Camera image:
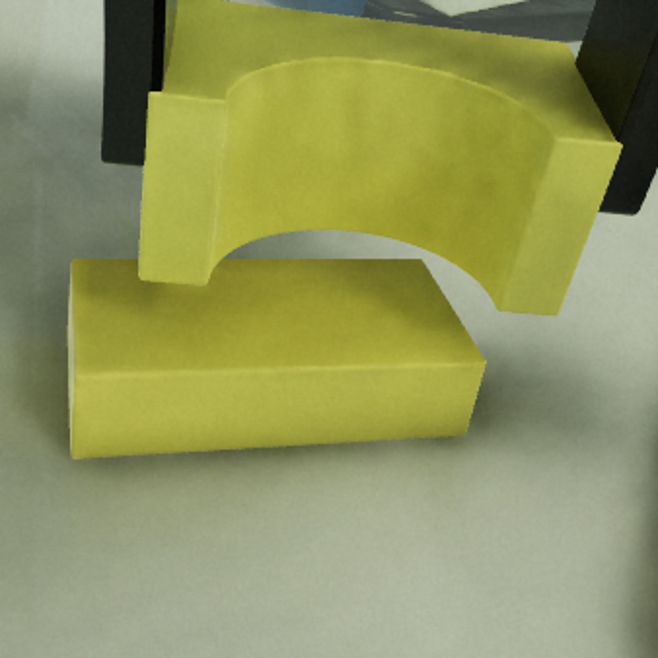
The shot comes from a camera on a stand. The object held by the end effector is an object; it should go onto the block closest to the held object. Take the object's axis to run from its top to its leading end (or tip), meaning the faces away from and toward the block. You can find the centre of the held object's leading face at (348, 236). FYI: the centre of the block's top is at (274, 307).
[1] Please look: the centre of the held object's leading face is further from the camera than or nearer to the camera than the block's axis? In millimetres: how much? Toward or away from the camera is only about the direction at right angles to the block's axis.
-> further, 5 mm
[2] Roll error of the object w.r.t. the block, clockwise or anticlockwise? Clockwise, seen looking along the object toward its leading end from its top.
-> clockwise
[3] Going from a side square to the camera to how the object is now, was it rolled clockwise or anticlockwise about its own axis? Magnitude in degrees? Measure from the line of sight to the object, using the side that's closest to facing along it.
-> anticlockwise, 10°
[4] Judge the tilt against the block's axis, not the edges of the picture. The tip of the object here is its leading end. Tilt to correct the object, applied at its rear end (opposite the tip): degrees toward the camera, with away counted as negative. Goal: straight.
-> -8°
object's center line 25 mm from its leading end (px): (377, 92)
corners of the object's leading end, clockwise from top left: (160, 163), (517, 199), (559, 318), (137, 281)
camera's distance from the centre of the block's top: 14.5 cm
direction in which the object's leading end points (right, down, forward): [-0.15, 0.82, 0.55]
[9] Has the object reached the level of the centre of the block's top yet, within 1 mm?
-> no
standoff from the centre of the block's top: 12 mm
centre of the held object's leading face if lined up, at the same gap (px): (285, 241)
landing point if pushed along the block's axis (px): (335, 301)
